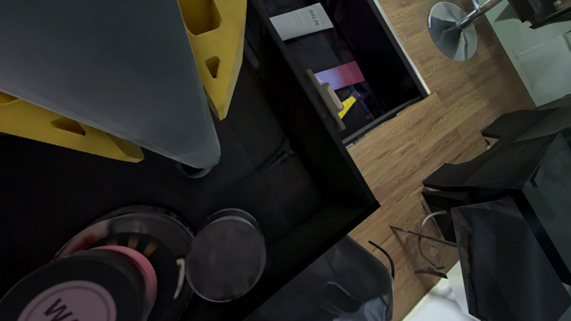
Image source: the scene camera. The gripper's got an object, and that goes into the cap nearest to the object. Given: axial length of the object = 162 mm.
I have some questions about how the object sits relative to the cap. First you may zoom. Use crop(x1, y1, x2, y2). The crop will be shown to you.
crop(160, 100, 260, 200)
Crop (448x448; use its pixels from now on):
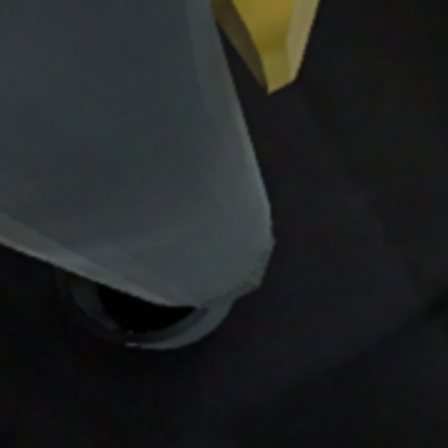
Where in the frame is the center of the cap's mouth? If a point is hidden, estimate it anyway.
(140, 265)
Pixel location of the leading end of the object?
(205, 246)
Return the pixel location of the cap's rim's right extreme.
(213, 267)
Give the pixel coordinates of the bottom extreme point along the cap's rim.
(136, 332)
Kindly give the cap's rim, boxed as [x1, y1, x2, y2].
[65, 199, 212, 332]
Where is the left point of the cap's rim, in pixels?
(65, 262)
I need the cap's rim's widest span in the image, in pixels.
148
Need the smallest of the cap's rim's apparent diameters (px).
132
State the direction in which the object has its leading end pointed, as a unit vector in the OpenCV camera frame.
[-0.23, 0.14, 0.96]
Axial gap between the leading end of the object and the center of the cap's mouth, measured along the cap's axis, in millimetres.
Hard to tell from nearly end-on: about 0 to 11 mm. A look from the side would settle it.
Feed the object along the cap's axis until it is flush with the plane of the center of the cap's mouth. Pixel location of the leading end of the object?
(213, 253)
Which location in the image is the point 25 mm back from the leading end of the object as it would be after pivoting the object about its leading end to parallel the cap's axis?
(175, 215)
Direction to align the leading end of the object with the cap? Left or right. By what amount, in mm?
11 mm left
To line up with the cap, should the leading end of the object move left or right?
Left
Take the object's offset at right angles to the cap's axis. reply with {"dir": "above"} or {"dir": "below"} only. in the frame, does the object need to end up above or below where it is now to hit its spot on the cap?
{"dir": "below"}
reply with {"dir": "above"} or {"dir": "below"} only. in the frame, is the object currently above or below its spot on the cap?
{"dir": "above"}
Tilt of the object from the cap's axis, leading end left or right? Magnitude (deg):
1° right
